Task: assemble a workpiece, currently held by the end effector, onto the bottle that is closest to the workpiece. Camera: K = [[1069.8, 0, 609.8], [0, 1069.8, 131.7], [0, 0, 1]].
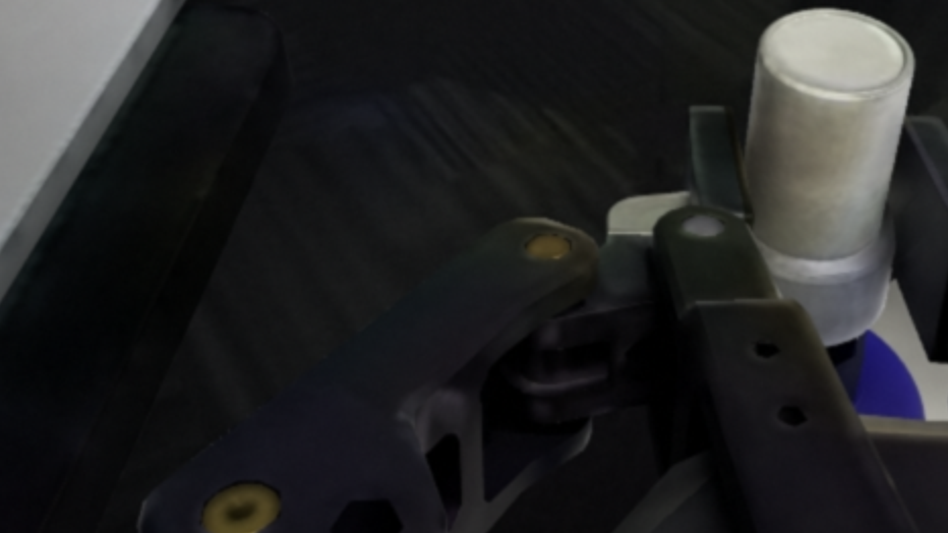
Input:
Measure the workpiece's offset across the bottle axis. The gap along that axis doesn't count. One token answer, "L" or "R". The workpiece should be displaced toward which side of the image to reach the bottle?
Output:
R
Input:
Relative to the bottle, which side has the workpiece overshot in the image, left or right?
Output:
Left
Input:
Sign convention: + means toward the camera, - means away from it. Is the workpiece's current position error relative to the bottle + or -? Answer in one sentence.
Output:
The error is +.
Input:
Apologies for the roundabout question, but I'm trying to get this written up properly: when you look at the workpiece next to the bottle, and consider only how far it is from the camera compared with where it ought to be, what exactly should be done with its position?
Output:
Move it farther from the camera
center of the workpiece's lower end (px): (797, 280)
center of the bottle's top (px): (804, 329)
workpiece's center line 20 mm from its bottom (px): (812, 192)
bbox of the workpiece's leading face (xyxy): [710, 220, 886, 348]
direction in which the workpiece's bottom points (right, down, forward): [-0.01, 0.77, 0.64]
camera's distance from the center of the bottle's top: 20.2 cm
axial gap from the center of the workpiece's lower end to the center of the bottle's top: 20 mm
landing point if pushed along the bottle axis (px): (785, 357)
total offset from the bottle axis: 8 mm
